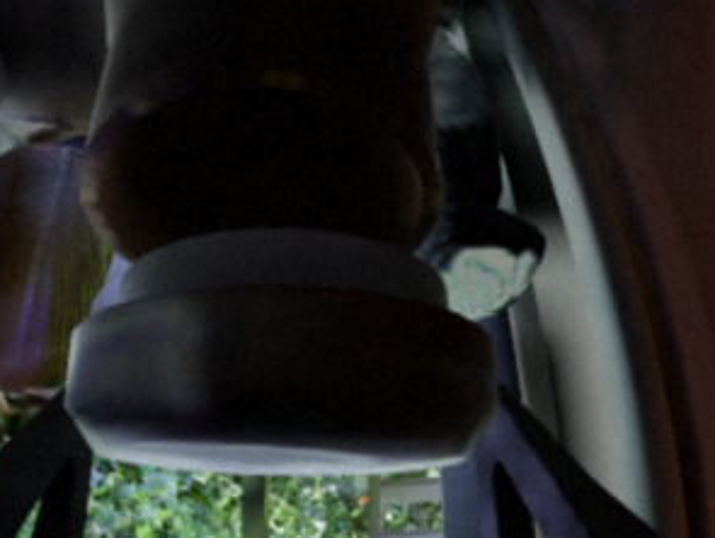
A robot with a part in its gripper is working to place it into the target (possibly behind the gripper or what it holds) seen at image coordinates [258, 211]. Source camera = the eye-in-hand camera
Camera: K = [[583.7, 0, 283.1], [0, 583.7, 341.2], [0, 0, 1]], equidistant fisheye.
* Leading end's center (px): (283, 304)
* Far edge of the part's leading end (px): (278, 349)
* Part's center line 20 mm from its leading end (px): (281, 401)
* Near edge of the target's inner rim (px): (260, 84)
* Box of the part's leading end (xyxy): [120, 228, 445, 349]
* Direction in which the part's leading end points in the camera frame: [0.02, -0.96, 0.29]
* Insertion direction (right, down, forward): [0.02, -0.90, 0.43]
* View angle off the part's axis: 69.4 degrees
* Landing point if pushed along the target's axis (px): (285, 217)

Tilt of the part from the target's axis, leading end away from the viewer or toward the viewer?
Toward

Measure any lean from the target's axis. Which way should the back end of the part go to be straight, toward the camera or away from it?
Toward the camera, by 8.5°.

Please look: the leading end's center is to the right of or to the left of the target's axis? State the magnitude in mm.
Right, 5.9 mm

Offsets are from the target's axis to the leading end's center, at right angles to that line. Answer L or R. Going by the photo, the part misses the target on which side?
R

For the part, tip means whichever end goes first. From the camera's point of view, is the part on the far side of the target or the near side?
The far side
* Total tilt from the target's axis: 8.6 degrees
